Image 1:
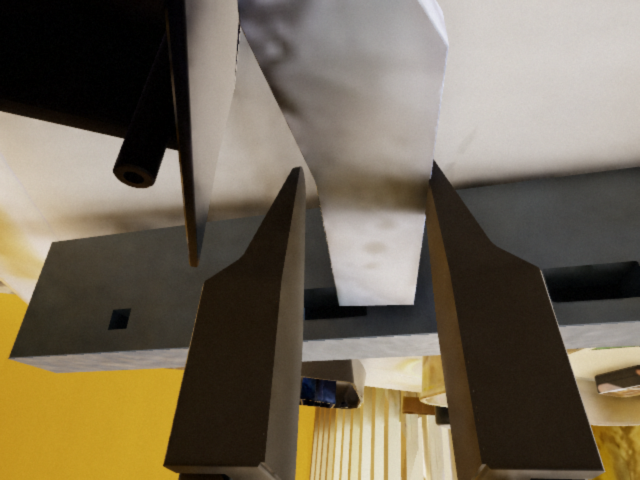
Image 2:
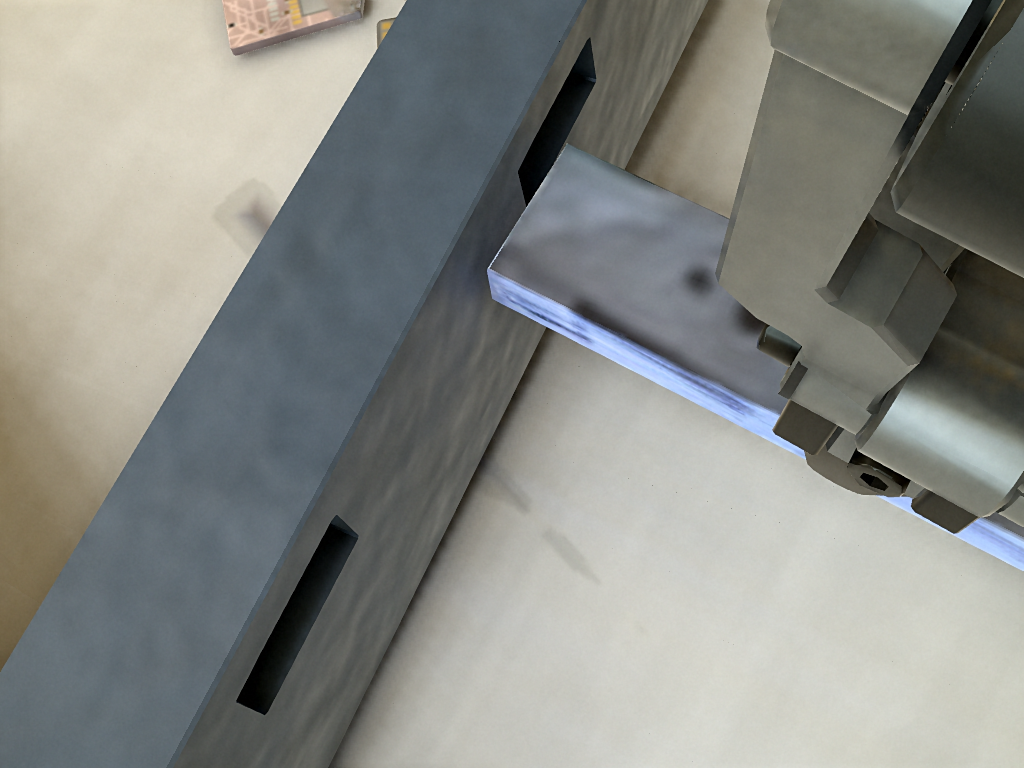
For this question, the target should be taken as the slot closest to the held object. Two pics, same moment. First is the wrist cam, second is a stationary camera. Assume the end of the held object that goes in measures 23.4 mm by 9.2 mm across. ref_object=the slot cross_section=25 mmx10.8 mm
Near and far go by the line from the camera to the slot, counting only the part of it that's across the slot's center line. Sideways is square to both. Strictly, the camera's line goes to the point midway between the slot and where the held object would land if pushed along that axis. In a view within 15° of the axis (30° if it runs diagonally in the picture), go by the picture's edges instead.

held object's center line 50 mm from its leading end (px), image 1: (364, 193)
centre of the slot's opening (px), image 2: (559, 123)
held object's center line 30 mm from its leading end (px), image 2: (721, 308)
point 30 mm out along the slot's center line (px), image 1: (301, 261)
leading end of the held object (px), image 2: (528, 219)
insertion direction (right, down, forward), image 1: [0.25, 0.48, 0.84]
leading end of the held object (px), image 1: (375, 293)
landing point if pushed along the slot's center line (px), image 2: (514, 214)

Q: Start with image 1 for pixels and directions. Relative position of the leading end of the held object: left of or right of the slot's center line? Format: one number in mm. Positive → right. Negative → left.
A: +14.8

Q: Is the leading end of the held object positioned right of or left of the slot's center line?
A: right
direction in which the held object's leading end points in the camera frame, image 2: [-0.86, -0.43, 0.28]
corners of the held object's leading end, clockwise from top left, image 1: (339, 281), (411, 279), (413, 305), (338, 307)
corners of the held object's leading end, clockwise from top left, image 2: (566, 140), (569, 176), (489, 298), (482, 266)
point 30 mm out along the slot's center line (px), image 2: (758, 182)
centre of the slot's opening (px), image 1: (327, 302)
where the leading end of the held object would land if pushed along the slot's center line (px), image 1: (376, 295)

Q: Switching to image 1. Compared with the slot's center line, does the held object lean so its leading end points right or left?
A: left

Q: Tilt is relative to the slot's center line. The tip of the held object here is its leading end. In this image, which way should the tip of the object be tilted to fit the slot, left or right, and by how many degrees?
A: Right, 6 degrees

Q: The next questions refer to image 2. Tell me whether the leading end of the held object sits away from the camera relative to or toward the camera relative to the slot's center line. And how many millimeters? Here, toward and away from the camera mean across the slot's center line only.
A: toward, 6.9 mm

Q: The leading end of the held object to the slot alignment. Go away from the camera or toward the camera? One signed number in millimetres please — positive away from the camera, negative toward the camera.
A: +6.9
